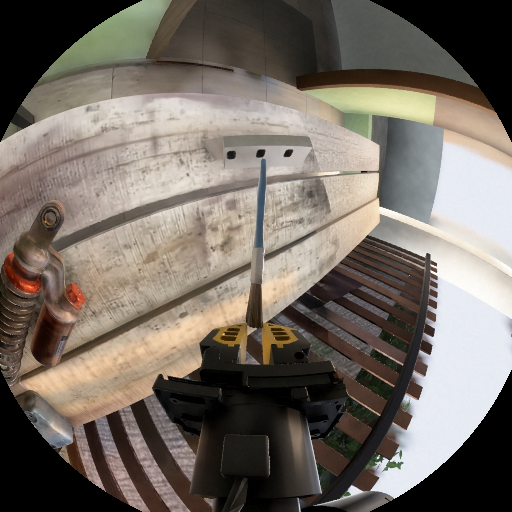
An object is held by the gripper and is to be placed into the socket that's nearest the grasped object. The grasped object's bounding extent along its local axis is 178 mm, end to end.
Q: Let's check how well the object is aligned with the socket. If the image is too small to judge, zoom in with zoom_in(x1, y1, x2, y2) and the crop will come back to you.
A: zoom_in(230, 110, 330, 210)
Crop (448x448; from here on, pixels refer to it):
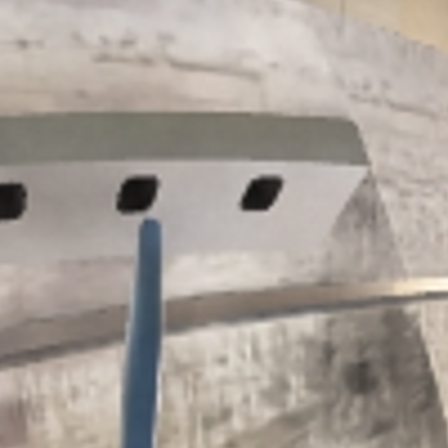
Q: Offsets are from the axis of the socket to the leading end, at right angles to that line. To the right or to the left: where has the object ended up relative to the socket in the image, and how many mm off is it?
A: To the right, 2 mm
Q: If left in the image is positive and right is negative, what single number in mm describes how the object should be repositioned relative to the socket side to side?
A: +2 mm
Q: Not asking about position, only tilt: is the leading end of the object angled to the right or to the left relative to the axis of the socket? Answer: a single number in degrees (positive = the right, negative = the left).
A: 12
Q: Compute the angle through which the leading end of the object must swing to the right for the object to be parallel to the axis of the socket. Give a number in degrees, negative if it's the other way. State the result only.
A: -12
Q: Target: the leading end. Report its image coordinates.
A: [150, 219]
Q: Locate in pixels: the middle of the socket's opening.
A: [137, 195]
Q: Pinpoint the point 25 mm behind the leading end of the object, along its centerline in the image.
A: [145, 302]
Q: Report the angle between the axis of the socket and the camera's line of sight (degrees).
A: 54
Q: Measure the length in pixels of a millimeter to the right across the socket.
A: 3.9
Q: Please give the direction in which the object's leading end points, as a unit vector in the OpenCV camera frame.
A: [0.06, -0.99, 0.10]
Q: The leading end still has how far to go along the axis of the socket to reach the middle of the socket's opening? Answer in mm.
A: 8 mm
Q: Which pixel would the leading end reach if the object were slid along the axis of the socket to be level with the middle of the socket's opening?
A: [145, 193]
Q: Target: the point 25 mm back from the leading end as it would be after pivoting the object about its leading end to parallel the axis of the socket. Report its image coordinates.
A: [168, 301]
